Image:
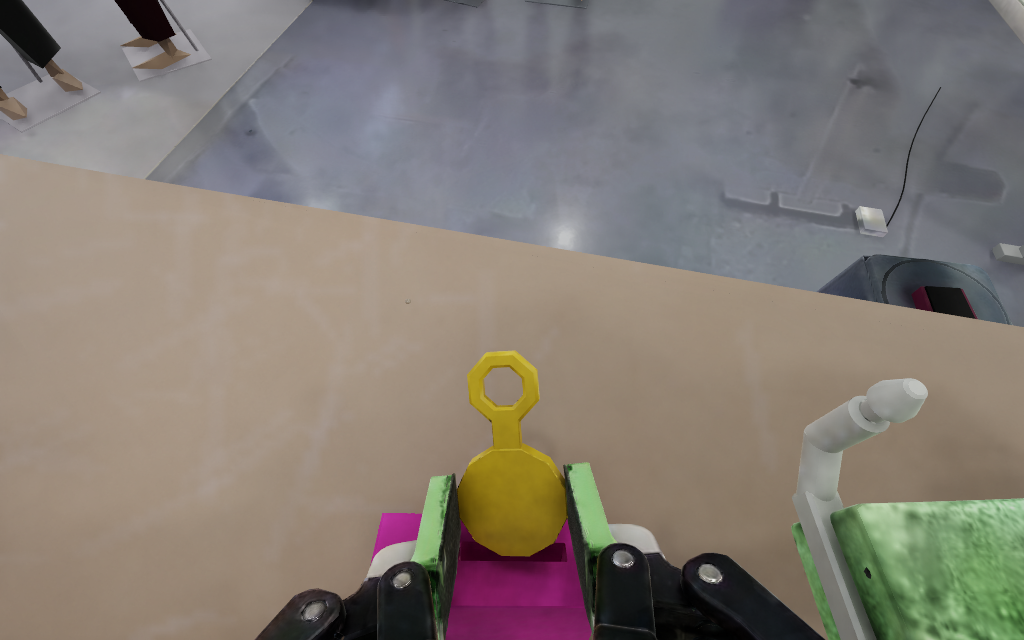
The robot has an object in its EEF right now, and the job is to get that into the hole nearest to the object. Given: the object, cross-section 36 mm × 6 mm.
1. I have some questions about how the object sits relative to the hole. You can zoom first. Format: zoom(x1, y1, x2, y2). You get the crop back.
zoom(360, 300, 680, 620)
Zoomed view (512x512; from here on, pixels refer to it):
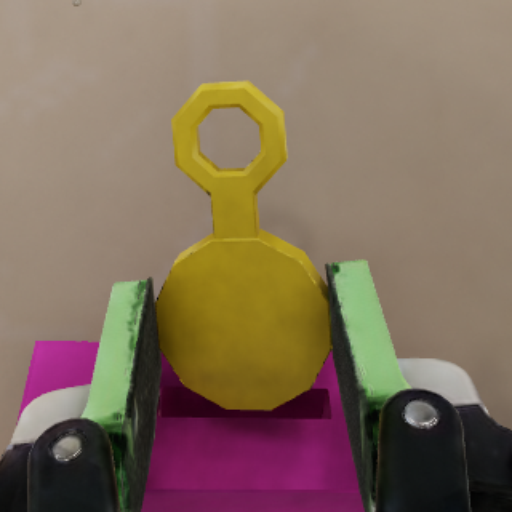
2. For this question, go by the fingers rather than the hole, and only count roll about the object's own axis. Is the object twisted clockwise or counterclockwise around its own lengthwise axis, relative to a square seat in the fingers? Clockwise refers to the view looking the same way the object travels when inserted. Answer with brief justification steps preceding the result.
Across its leading end, its midline runs from (216, 401) to (286, 402)
Square in the fingers, that would run from (215, 405) to (286, 399)
So it's rolled about 10° clockwise
=> clockwise
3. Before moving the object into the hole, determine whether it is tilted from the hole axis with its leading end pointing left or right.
right
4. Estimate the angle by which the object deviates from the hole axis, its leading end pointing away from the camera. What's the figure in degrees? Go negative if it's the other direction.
-29
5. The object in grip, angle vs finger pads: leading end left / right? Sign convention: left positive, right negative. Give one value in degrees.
0
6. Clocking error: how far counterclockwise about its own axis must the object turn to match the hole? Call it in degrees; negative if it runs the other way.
11
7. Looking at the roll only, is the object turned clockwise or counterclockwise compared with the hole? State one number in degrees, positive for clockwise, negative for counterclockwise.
11
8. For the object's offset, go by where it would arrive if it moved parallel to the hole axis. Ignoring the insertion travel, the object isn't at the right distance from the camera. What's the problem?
It's too close to the camera.
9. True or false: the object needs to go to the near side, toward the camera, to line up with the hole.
False
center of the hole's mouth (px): (245, 402)
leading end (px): (250, 402)
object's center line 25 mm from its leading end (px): (241, 286)
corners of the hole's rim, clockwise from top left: (160, 386), (328, 388), (332, 419), (158, 417)
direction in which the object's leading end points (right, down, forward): [0.08, 0.99, 0.06]
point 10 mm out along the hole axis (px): (249, 375)
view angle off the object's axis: 59 deg
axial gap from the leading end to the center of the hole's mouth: 4.1 mm
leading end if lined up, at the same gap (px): (247, 391)
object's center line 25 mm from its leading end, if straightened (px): (261, 330)
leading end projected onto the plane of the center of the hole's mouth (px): (249, 413)
